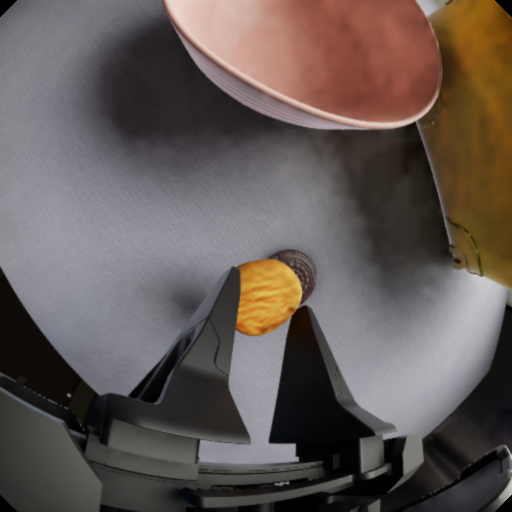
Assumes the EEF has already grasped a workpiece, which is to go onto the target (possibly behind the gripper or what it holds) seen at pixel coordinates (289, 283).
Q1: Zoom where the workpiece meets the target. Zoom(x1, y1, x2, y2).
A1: zoom(120, 170, 340, 390)
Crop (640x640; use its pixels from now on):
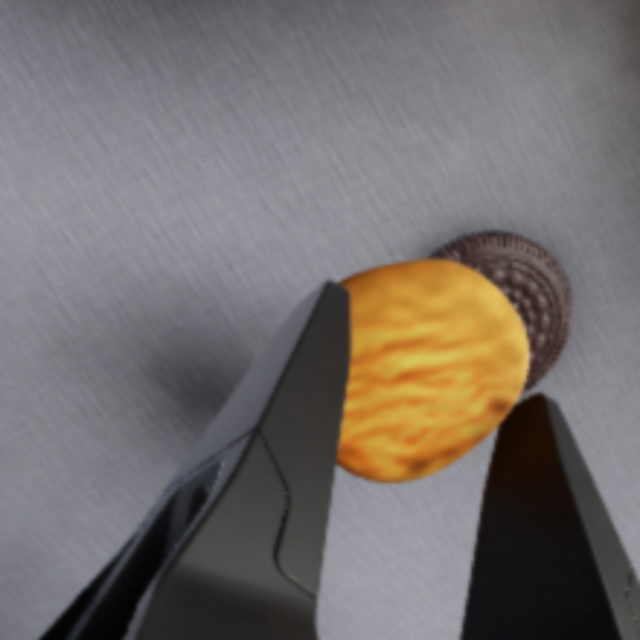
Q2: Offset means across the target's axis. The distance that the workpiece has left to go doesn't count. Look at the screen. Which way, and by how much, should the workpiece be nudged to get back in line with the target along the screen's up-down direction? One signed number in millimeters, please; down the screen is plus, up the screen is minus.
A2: +6 mm
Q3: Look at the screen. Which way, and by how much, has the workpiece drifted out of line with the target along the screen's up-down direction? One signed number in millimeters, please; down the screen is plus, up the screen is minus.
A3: -6 mm
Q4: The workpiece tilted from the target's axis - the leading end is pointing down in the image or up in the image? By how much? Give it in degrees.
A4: 7.1° up
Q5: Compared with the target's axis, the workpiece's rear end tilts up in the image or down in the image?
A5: down
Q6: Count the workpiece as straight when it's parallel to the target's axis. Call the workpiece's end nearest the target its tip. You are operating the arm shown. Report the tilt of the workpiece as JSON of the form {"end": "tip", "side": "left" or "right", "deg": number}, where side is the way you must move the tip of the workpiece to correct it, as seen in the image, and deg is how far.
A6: {"end": "tip", "side": "right", "deg": 3.3}
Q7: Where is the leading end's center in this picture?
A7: (404, 369)
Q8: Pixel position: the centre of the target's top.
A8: (491, 329)
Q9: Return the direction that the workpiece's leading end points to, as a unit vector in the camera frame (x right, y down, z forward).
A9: [-0.26, -0.36, 0.90]
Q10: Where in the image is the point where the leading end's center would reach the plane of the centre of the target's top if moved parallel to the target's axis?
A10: (372, 311)
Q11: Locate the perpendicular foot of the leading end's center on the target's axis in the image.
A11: (545, 385)
